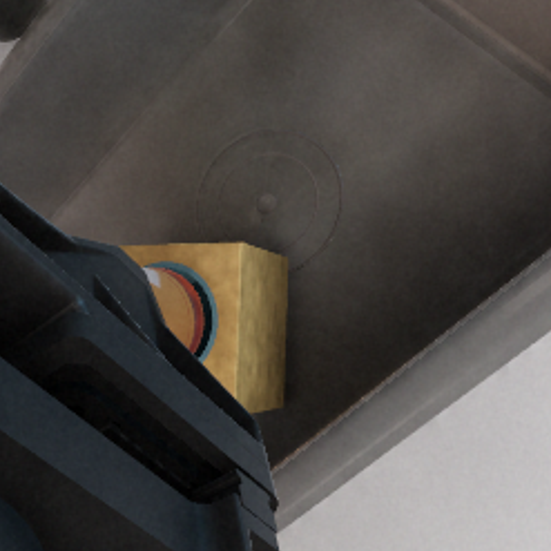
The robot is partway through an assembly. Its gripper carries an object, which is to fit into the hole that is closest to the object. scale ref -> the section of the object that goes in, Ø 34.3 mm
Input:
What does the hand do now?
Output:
Tilt the object's tail end 5 degrees toward the top of the picture and 5 degrees further from the camera, pivoting on its leading end. Then slide it straight in.
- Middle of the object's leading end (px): [156, 319]
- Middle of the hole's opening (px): [162, 320]
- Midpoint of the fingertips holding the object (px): [75, 297]
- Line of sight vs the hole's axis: 28 degrees
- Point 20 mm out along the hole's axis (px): [131, 318]
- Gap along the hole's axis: 4.5 mm
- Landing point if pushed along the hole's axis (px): [162, 320]
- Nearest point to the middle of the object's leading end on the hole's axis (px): [155, 320]
